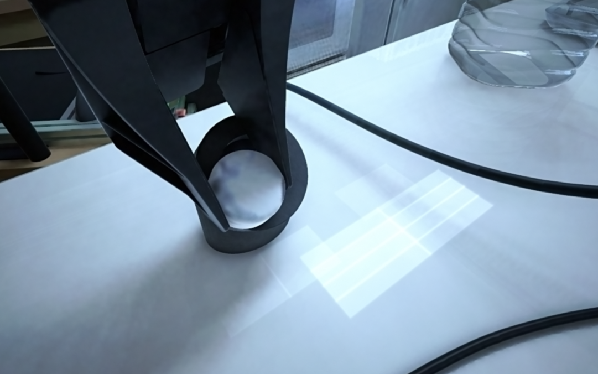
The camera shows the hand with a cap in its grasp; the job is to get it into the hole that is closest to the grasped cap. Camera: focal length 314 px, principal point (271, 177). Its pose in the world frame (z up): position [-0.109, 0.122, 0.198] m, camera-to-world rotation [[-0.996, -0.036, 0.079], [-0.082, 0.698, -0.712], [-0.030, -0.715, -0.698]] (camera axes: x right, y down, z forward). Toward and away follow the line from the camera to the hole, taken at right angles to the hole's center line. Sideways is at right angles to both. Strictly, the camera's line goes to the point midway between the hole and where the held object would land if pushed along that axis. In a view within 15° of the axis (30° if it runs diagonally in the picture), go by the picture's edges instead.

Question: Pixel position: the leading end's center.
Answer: (242, 193)

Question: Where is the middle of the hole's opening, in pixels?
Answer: (255, 170)

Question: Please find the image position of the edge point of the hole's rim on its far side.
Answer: (286, 154)

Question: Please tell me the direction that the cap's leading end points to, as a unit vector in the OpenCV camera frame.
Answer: [-0.27, 0.32, 0.91]

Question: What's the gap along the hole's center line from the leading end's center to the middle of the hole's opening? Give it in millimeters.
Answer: 5.6 mm

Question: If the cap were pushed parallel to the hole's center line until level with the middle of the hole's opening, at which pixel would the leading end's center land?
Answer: (239, 194)

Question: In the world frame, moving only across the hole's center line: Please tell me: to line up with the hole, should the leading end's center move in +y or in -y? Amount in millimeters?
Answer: 15.9 mm -y

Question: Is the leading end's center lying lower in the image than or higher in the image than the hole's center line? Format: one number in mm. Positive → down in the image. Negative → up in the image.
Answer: 8.9

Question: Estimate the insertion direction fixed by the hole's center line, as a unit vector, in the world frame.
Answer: [0.44, -0.49, -0.75]

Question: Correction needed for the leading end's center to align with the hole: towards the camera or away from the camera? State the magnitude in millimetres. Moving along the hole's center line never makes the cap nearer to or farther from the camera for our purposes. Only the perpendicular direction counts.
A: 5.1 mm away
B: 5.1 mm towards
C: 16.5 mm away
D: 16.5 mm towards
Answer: C

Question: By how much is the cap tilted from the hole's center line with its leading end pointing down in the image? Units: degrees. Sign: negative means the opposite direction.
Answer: 10

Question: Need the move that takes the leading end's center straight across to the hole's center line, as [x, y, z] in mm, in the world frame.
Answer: [-8.1, -15.9, 5.7]

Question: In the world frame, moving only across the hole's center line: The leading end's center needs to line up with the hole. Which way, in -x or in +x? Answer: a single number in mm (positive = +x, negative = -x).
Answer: -8.1

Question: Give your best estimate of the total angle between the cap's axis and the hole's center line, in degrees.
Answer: 10
